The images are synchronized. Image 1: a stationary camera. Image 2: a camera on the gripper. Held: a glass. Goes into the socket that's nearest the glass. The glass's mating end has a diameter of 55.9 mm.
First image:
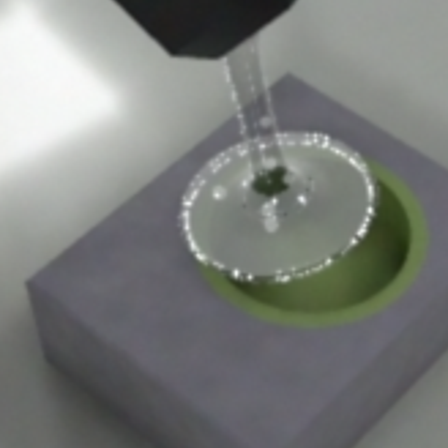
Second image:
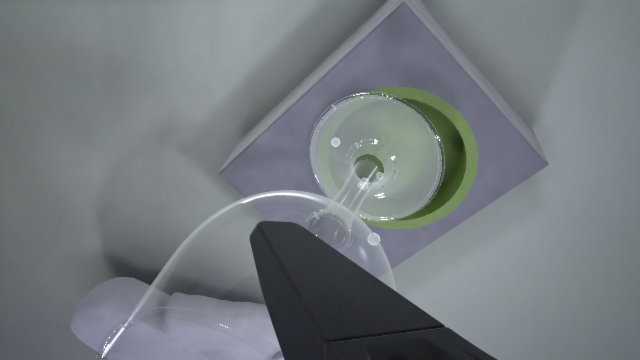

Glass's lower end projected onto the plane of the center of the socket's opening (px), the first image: [278, 222]
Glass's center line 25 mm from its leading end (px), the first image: [263, 142]
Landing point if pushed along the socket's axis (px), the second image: [375, 152]
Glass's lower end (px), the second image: [375, 158]
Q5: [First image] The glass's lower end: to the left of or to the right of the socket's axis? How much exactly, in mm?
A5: Left, 8.8 mm
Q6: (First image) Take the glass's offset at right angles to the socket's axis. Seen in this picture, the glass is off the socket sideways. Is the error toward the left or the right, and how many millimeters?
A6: Toward the left, 8.8 mm
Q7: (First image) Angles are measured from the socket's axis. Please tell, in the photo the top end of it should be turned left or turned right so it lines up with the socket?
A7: right
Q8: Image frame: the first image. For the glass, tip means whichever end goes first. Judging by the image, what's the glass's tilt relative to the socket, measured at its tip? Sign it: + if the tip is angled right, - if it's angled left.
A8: 9.1°
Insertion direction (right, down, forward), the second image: [0.16, -0.47, 0.87]
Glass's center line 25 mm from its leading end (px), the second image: [359, 182]
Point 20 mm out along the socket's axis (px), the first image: [311, 183]
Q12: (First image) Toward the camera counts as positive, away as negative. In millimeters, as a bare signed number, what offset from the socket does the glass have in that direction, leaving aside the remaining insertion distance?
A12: -3.2
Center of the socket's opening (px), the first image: [310, 231]
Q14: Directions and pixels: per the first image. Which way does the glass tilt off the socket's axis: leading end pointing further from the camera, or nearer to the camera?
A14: Nearer
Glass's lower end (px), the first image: [278, 209]
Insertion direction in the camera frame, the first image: [-0.02, 0.58, 0.81]
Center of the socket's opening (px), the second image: [396, 162]
